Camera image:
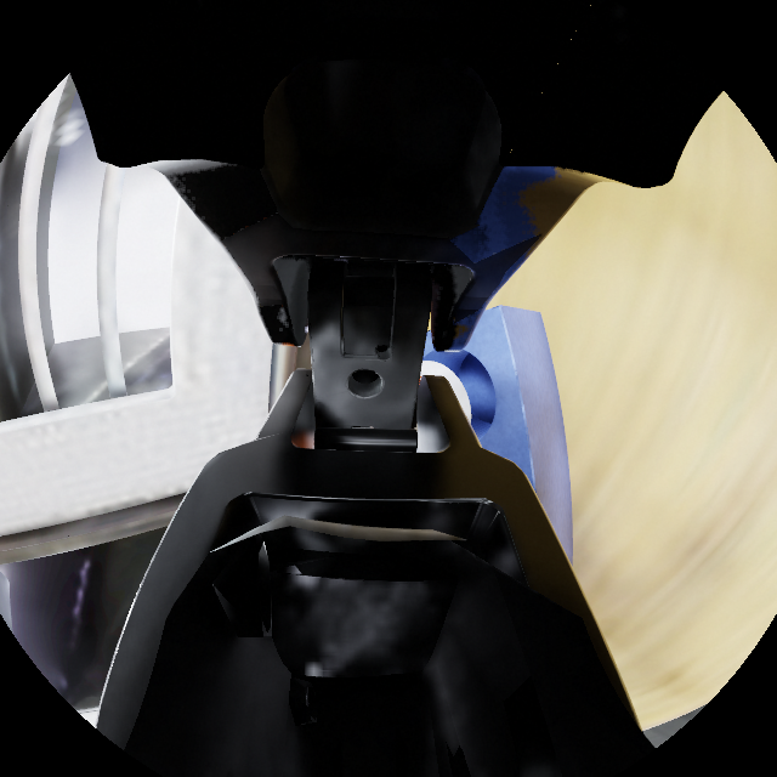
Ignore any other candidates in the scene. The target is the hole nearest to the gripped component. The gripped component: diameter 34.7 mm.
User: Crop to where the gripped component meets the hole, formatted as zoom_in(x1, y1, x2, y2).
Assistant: zoom_in(340, 300, 520, 480)
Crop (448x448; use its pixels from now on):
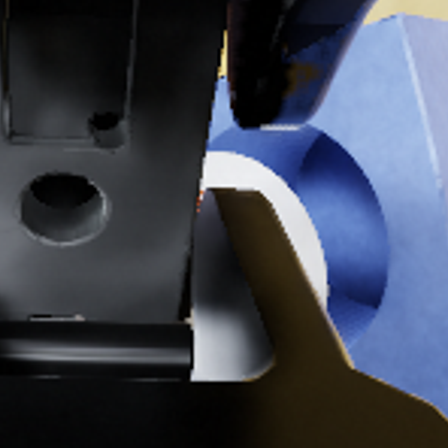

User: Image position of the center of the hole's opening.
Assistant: [274, 244]

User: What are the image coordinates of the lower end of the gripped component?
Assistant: [231, 271]

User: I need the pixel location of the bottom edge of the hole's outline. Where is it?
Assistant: [312, 365]

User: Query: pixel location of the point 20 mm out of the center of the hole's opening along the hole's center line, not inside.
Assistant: [189, 271]

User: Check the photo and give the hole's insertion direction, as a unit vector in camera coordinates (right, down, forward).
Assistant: [0.71, -0.16, 0.68]

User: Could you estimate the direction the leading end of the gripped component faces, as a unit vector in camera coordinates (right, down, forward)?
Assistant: [0.76, -0.16, 0.63]

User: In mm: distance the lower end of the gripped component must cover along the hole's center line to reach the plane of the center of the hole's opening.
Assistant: 9.8 mm

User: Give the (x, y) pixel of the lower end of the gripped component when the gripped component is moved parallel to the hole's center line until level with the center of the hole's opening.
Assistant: [269, 258]

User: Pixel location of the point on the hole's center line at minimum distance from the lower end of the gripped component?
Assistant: [236, 256]

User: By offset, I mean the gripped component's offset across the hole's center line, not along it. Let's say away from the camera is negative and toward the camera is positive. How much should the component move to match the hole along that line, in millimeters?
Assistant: +1.8 mm

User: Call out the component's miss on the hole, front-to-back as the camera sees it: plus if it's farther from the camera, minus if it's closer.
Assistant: +1.8 mm

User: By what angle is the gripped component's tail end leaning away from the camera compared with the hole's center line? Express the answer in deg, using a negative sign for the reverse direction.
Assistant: +4
